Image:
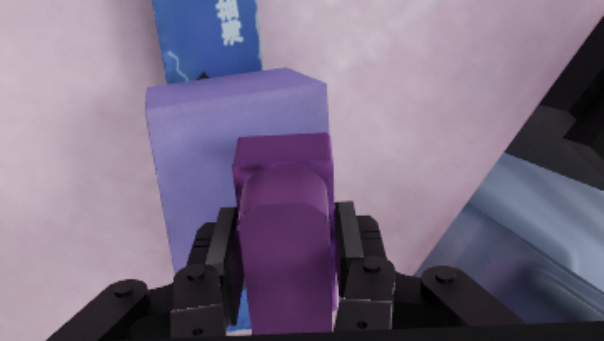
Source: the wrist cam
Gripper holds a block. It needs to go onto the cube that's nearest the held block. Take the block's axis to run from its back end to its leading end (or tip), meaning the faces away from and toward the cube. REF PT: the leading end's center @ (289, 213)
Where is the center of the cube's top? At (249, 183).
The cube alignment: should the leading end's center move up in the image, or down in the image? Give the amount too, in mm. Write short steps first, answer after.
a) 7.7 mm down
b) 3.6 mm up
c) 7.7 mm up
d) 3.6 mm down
Leading end at (289, 213), cube at (249, 183)
Gap along the axis ≈ 30.2 mm
Pushed straight on, it lands at (272, 190)
Its miss has a component of 8.6 px down in the image
Scale that way ≈ 2.42 px/mm
Offset = 8.6 / 2.42 = 3.6 mm
Answer: b
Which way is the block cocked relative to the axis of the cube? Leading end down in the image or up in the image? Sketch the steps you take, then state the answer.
Leading end at (289, 213)
30 mm back along its center line: (288, 267)
If it were straight, that would be at (311, 243)
The difference has a component of 24.7 px down in the image
At about 2.97 px/mm, that's 24.7 / 2.97 = 8.3 mm
Its back end leans asin(8.3 / 30) = 16° that way, so its leading end points up in the image
Answer: up
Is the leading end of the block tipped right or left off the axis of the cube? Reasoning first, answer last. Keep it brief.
Leading end at (289, 213)
30 mm back along its center line: (288, 267)
If it were straight, that would be at (311, 243)
The difference has a component of 21.6 px left
At about 3.12 px/mm, that's 21.6 / 3.12 = 6.9 mm
Its back end leans asin(6.9 / 30) = 13° that way, so its leading end points right
Answer: right
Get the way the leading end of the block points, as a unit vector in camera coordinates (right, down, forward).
[0.01, -0.58, 0.82]
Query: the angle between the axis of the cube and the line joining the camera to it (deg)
18
